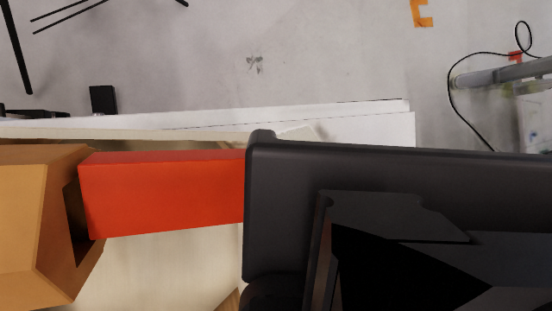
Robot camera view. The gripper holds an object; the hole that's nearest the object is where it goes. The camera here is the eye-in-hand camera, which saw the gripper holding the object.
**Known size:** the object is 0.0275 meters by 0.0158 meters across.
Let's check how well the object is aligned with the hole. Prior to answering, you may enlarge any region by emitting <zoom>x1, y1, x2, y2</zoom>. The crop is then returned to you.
<zoom>30, 30, 310, 310</zoom>
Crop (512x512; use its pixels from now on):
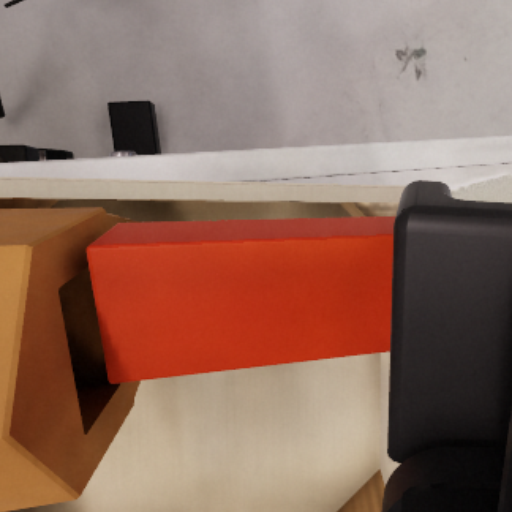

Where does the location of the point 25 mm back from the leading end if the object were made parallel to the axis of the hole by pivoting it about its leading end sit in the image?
(251, 291)

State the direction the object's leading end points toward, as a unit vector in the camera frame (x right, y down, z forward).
[-0.95, 0.03, -0.31]

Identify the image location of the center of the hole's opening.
(93, 342)

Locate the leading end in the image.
(112, 300)

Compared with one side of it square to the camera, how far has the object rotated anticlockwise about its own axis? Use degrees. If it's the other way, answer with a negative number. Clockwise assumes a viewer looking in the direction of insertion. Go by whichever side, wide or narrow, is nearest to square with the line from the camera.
23

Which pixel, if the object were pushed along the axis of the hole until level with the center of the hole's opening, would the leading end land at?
(90, 302)

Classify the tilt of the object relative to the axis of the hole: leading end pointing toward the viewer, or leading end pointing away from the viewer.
toward

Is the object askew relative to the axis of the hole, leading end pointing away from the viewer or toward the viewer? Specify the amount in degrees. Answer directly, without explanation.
2° toward

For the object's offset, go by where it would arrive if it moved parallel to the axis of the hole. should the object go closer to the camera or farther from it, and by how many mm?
farther from the camera, 1.9 mm

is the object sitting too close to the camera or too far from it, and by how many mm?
too close to the camera, 1.9 mm
